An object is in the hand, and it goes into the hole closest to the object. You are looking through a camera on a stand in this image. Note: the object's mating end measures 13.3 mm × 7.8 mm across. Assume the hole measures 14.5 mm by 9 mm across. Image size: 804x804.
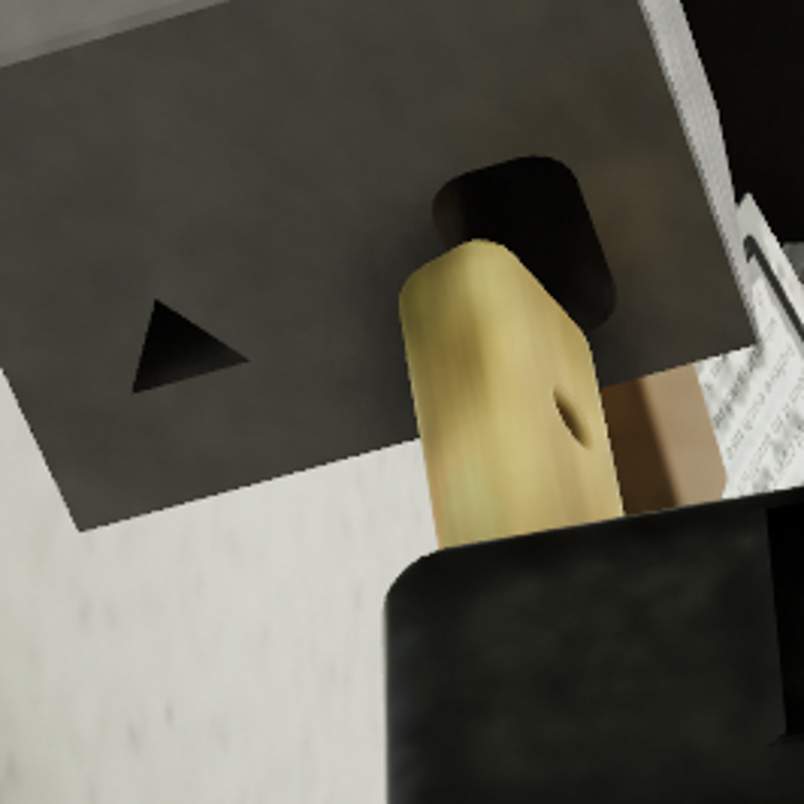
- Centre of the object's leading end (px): (489, 300)
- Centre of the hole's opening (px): (525, 254)
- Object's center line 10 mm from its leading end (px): (510, 414)
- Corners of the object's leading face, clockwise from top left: (385, 269), (487, 213), (592, 331), (491, 386)
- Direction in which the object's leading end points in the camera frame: [-0.10, -0.67, 0.74]
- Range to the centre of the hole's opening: 32.4 cm
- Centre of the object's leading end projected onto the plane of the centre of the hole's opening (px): (487, 281)
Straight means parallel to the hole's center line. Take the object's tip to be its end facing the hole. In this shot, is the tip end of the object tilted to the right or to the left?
It's tilted to the left.
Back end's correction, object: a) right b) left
b
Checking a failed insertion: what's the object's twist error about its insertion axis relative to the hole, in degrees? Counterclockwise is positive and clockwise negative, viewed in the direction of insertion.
16°
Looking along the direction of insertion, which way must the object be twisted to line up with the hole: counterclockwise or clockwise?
clockwise
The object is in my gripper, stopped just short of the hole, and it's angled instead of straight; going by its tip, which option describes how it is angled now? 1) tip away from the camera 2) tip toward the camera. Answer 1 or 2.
2
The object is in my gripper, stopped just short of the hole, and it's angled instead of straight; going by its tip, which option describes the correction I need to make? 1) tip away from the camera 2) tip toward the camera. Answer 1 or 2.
1
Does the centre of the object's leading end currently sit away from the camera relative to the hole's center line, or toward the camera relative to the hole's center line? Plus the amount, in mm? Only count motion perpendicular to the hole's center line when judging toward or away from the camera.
2 mm away
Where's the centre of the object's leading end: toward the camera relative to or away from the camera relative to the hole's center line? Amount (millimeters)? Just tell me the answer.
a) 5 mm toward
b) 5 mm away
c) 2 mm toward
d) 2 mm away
d
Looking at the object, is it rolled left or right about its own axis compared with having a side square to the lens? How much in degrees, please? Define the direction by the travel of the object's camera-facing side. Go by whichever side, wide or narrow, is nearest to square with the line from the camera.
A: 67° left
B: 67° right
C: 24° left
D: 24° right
C
